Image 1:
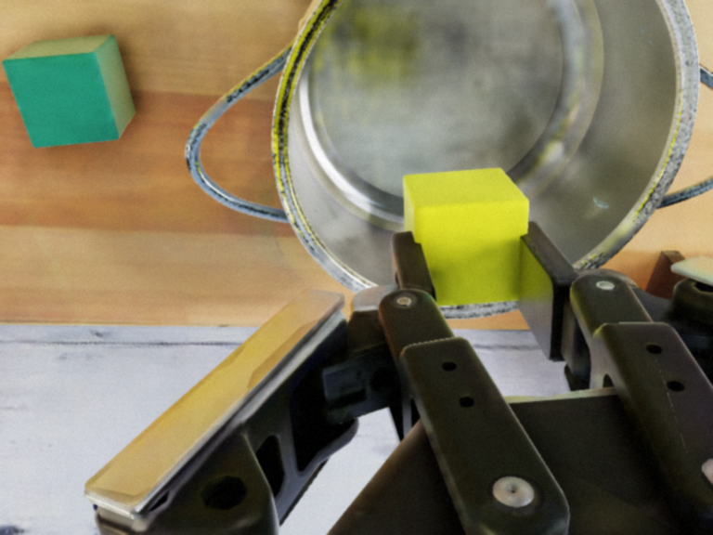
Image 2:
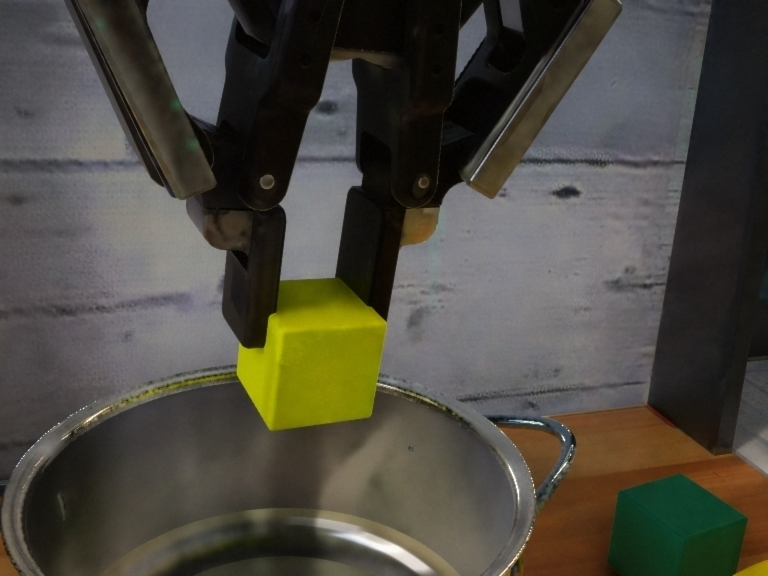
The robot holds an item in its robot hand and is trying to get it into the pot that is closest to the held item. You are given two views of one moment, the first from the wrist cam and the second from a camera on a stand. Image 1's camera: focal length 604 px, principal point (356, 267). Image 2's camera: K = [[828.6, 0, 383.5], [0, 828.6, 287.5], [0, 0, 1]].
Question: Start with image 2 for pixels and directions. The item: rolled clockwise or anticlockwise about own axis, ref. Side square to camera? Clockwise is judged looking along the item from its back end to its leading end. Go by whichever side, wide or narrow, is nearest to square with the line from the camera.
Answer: Anticlockwise

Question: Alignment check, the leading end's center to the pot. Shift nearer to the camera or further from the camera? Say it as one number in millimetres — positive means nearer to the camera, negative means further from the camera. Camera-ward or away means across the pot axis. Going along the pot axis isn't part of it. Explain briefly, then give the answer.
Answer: Image 2: leading end at (302, 396), pot at (278, 473)
Image 1: leading end at (452, 216), pot at (485, 145)
Let g be the gap along the axis, d the offset away from image 2's camera, and s the offset to the right in image 2
s ≈ 5.9 mm
In image 2 it looks 20.6 mm out along the axis: 0.85 g + 0.53 d - 0.01 s = 20.6
In image 1 it looks -20.5 mm across the axis (right is positive): -0.85 d - 0.53 s = -20.5
Solving: g = 11.6 mm, d = 20.4 mm
=> 20.4

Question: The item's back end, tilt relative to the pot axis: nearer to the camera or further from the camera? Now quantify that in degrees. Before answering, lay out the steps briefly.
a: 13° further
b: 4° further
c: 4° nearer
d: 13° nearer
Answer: If it were straight, the item would be seen about 63° from end-on
It's seen about 59° from end-on
Its back end leans 63 - 59 = 4° nearer to the camera, so its leading end points further from the camera
=> c

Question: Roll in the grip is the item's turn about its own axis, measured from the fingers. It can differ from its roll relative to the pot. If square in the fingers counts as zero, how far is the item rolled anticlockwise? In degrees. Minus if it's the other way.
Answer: 0

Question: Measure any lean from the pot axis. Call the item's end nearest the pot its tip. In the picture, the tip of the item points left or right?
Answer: left

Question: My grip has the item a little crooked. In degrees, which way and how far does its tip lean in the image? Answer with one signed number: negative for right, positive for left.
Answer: 6°

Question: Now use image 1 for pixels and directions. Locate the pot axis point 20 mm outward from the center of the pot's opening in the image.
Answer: (506, 172)

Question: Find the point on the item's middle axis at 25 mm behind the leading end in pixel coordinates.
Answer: (468, 250)

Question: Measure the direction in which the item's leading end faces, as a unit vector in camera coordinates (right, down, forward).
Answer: [-0.03, -0.44, 0.90]

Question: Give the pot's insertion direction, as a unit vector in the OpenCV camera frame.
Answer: [-0.10, -0.53, 0.84]

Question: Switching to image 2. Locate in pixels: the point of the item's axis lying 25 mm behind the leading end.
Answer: (313, 315)

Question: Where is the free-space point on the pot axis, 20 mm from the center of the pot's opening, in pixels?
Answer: (279, 403)

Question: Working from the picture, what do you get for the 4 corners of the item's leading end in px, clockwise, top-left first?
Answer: (235, 375), (330, 365), (372, 418), (269, 433)

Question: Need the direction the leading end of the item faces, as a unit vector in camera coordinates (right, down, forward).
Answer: [-0.16, 0.91, 0.39]

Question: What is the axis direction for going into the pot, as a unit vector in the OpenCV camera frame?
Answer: [-0.05, 0.94, 0.33]

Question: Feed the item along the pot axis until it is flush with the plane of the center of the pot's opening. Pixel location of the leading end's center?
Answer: (301, 434)

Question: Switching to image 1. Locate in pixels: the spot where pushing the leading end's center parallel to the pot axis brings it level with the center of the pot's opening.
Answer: (443, 199)

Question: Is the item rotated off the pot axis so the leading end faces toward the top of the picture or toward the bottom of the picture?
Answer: Down

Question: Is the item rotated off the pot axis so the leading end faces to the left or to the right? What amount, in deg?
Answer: Right, 4°

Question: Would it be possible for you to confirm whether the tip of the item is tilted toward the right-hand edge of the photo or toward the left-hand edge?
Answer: It is tilted toward the right-hand edge.
